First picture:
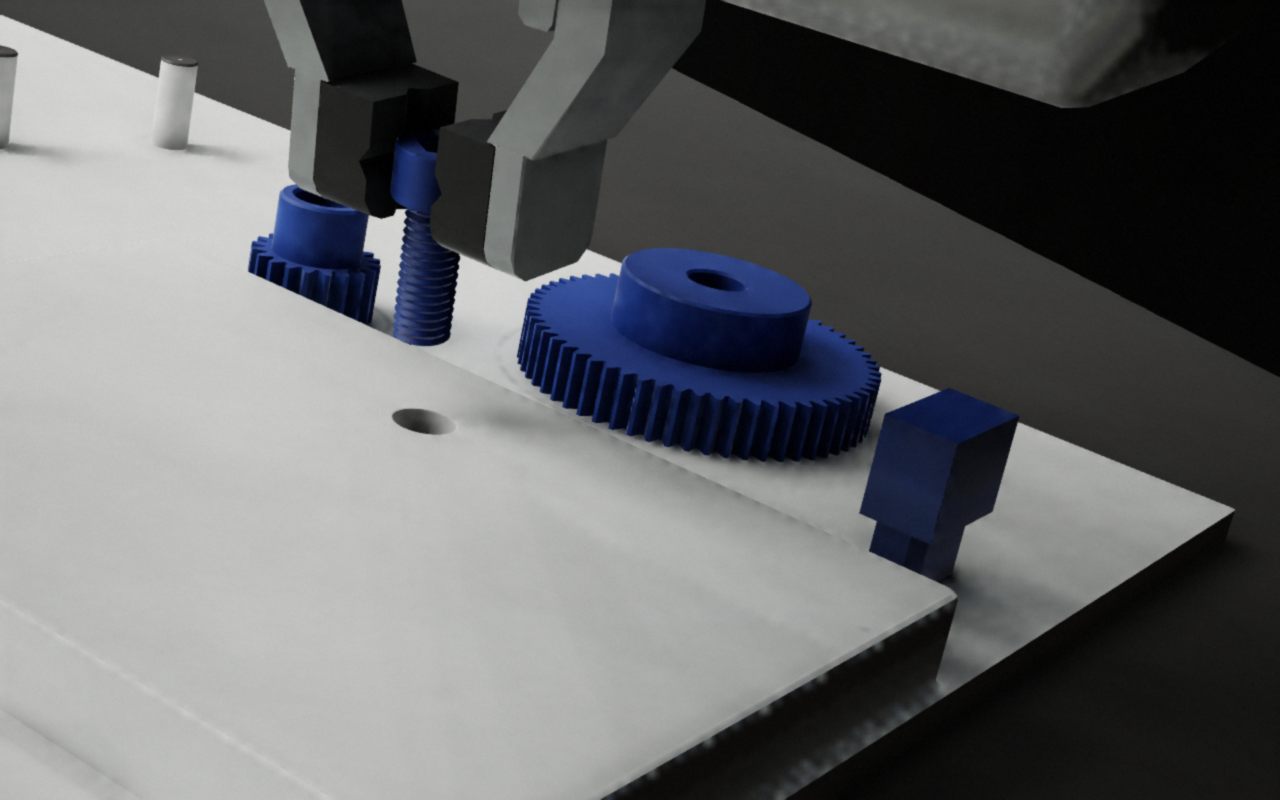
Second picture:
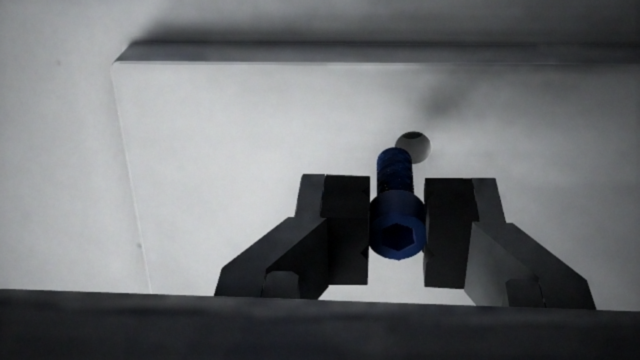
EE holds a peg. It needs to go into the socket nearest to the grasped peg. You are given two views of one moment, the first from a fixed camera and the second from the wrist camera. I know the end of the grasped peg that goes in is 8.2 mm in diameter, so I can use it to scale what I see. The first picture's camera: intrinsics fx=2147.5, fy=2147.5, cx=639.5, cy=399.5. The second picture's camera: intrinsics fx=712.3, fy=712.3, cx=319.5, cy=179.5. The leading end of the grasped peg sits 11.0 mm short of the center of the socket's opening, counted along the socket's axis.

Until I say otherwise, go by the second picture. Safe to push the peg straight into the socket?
Not yet. Swing the peg's tail end 6° toward the camera, pivoting on its leading end. Move the peg 4.8 mm right and 2.6 mm away from the camera. Then guide it straight in.
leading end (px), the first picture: x=421, y=334
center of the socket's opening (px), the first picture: x=424, y=420
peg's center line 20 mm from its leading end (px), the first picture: x=436, y=202
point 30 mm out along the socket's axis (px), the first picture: x=461, y=218
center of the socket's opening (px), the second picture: x=413, y=148
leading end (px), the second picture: x=394, y=160
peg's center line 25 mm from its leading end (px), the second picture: x=396, y=226
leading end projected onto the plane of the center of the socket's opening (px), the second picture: x=393, y=139
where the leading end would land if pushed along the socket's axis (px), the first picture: x=408, y=405
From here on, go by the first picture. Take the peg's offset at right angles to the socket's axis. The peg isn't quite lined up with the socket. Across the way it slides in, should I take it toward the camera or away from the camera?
toward
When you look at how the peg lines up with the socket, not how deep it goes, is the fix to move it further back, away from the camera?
No
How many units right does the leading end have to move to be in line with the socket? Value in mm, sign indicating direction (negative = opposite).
2.6
